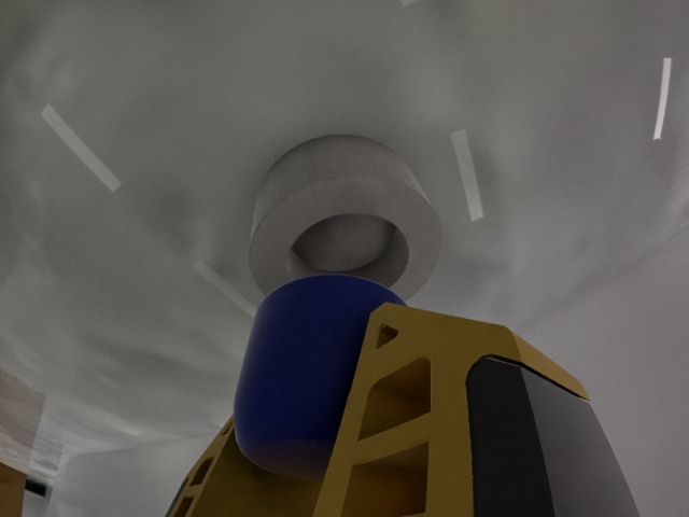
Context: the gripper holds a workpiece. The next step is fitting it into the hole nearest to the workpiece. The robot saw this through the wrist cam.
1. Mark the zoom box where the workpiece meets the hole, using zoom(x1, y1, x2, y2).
zoom(140, 117, 540, 517)
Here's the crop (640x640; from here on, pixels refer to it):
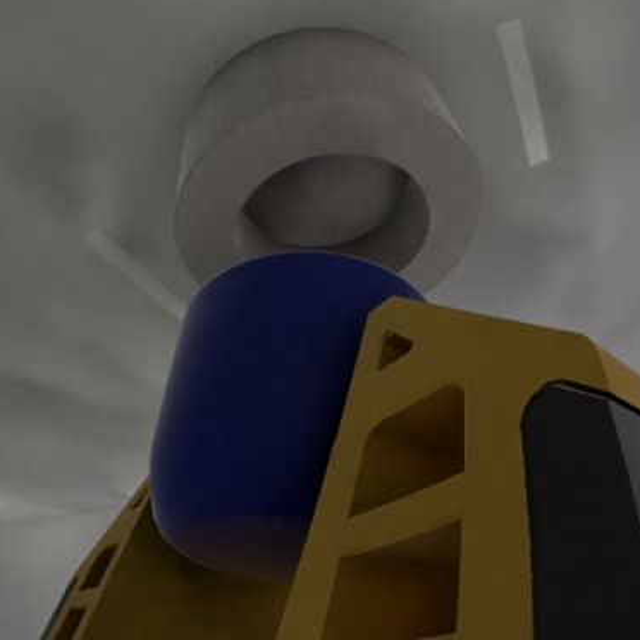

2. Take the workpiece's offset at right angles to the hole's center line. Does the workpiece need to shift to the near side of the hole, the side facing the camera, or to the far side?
far

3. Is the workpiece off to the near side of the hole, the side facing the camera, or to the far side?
near

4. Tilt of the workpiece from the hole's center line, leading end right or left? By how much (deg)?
right, 7°

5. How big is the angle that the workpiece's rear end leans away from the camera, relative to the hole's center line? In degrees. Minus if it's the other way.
-6

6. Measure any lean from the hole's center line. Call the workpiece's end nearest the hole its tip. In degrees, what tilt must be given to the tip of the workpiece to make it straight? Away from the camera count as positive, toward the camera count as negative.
-6°

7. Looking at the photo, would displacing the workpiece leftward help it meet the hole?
No

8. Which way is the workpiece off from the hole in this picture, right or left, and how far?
Left, 7.8 mm
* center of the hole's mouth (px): (334, 234)
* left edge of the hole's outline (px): (236, 250)
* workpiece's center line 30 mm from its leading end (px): (304, 504)
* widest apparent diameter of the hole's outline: 197 px
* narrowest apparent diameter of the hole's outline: 143 px
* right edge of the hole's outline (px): (430, 218)
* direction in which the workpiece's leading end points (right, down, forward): [0.01, -0.62, 0.79]
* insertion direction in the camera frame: [-0.13, -0.67, 0.73]
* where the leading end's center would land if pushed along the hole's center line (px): (294, 214)
